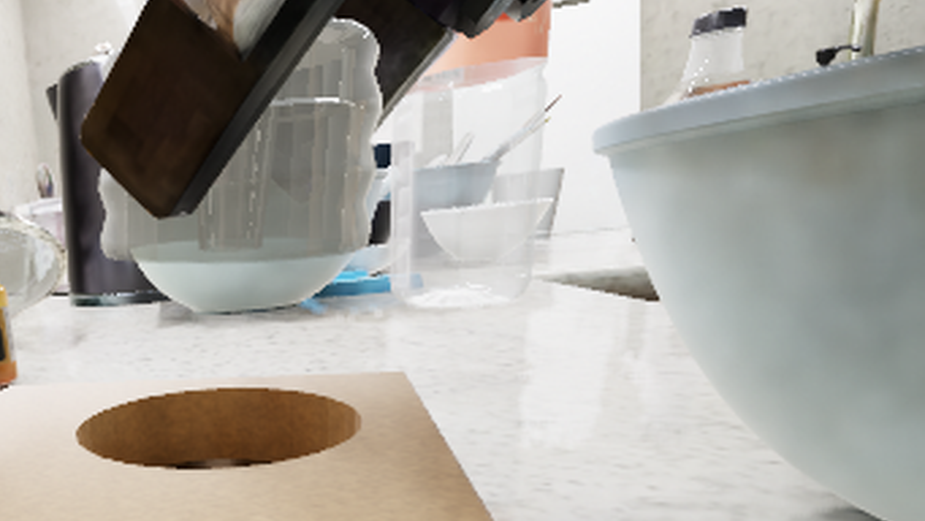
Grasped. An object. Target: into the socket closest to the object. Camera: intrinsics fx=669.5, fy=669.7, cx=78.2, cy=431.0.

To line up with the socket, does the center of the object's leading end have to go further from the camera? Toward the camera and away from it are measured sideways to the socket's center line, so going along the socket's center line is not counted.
No
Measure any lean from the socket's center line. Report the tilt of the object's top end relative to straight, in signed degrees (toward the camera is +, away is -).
+3°
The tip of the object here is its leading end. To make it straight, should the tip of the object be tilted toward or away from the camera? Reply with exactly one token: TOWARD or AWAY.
TOWARD
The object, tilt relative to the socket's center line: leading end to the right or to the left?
Left
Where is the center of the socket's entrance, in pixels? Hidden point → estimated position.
[213, 420]
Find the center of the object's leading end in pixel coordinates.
[229, 250]
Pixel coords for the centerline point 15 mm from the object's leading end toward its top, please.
[231, 166]
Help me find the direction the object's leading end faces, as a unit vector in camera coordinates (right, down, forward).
[0.05, 0.94, 0.33]
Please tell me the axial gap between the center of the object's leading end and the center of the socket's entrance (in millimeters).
29 mm
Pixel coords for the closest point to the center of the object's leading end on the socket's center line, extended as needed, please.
[204, 256]
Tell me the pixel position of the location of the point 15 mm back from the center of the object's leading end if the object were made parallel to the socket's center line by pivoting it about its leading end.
[225, 167]
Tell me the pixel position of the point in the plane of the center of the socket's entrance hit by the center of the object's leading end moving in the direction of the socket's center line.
[235, 398]
